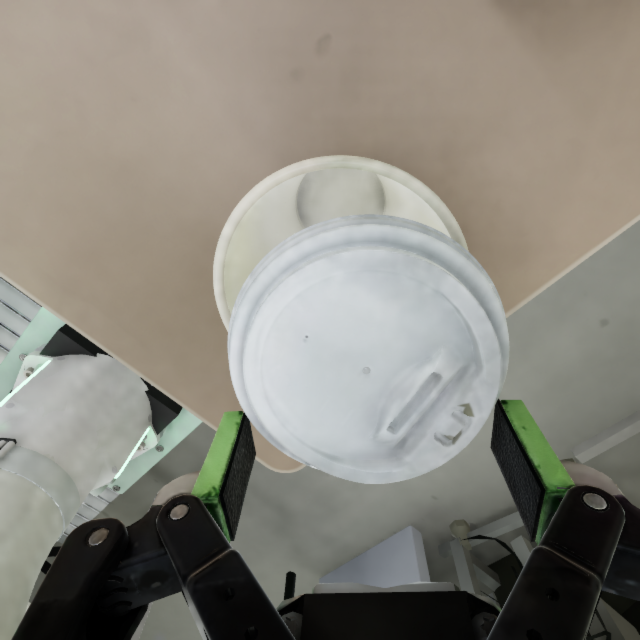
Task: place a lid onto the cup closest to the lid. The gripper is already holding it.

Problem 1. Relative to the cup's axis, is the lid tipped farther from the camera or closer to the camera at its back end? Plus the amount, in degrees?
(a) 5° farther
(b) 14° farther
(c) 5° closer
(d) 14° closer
c

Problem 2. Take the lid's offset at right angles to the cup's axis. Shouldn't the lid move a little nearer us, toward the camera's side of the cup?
Yes

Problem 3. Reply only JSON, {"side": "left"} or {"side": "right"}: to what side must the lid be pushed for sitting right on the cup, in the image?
{"side": "left"}

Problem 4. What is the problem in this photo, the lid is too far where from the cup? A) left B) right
B

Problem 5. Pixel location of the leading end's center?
[364, 355]

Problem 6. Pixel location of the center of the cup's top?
[340, 294]

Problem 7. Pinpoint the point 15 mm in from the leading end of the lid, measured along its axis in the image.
[366, 377]

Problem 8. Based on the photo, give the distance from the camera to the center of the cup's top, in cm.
14.4 cm

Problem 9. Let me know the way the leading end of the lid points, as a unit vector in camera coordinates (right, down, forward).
[0.05, -0.36, 0.93]

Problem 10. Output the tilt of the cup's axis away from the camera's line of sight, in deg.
23°

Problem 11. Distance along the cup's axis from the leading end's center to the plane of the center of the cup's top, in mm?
13 mm

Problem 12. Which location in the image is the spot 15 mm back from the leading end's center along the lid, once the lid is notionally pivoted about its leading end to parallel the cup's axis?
[367, 381]

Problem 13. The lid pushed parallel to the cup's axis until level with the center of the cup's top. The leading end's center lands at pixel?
[362, 337]
